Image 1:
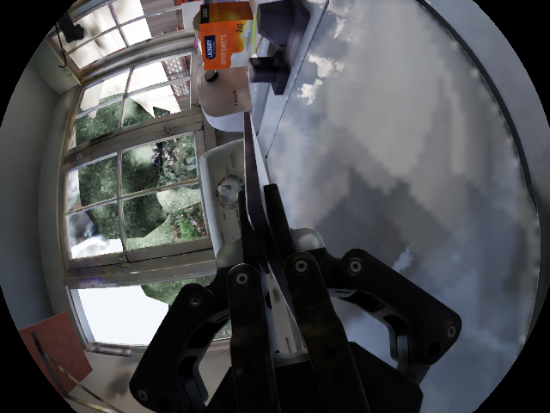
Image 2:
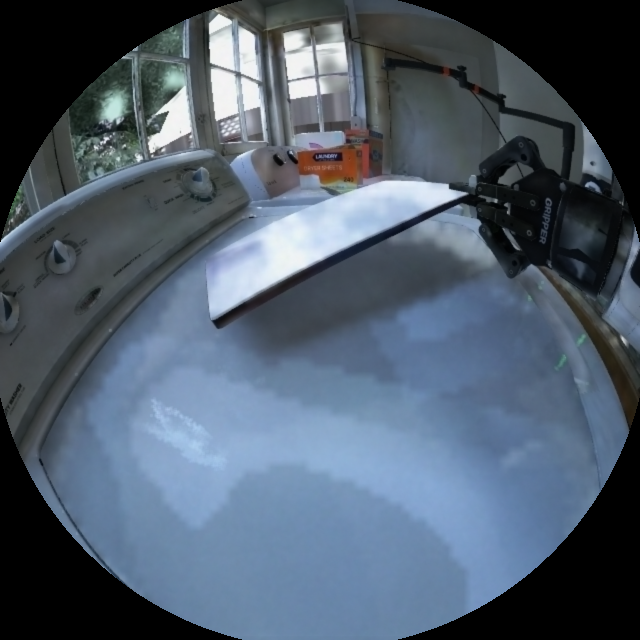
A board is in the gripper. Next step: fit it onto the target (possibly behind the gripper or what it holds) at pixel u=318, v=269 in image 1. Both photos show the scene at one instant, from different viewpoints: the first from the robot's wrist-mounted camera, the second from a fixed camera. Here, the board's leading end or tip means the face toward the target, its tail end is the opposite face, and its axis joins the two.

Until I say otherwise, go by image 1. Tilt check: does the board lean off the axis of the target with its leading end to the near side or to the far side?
Near side
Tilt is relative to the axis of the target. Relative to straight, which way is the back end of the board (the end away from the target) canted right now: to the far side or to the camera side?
Far side
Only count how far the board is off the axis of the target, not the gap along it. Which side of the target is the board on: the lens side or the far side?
the lens side
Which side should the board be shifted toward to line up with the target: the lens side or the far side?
the far side
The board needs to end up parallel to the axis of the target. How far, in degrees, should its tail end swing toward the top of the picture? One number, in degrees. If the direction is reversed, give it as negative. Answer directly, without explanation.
-1
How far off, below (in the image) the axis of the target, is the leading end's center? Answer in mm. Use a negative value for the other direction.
-33.1
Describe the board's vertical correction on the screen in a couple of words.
Move it down
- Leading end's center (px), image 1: x=284, y=249
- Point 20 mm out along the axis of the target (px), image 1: x=303, y=273
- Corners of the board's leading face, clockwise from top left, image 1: x=249, y=109, x=288, y=256, x=307, y=336, x=263, y=213
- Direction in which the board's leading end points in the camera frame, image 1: [0.97, -0.24, -0.02]
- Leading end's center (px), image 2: x=342, y=217
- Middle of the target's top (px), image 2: x=329, y=268
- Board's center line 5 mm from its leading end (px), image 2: x=341, y=213
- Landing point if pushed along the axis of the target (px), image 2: x=343, y=252
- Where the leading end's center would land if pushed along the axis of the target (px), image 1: x=315, y=242
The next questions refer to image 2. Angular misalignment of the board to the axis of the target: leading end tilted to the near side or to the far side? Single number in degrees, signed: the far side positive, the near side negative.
-1
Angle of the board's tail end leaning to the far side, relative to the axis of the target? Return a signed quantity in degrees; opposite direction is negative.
+1
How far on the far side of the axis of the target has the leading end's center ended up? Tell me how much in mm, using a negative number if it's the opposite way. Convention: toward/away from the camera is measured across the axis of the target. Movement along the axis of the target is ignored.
+33.4
